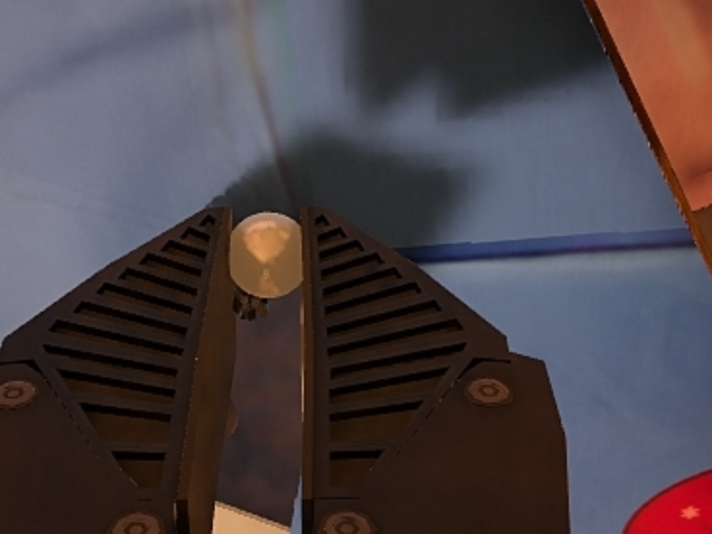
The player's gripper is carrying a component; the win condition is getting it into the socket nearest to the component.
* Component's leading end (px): (242, 318)
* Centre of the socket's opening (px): (199, 410)
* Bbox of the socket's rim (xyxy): [160, 380, 237, 443]
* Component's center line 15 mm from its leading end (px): (268, 255)
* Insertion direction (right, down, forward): [-0.36, 0.77, 0.52]
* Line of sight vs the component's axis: 46°
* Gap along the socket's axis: 1.9 cm
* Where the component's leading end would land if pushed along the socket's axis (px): (207, 396)
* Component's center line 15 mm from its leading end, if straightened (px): (271, 251)
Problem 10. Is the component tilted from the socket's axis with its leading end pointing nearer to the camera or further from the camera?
Further
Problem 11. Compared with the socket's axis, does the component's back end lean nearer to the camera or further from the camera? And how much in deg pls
5° nearer
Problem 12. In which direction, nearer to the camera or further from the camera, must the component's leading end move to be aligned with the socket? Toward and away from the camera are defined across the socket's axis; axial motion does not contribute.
Nearer
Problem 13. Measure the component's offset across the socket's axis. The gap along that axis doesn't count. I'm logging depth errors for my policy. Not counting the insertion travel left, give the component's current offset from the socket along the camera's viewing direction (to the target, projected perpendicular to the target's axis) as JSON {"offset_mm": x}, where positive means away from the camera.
{"offset_mm": 4}
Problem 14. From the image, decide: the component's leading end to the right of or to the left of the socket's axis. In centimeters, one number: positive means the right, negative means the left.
0.0
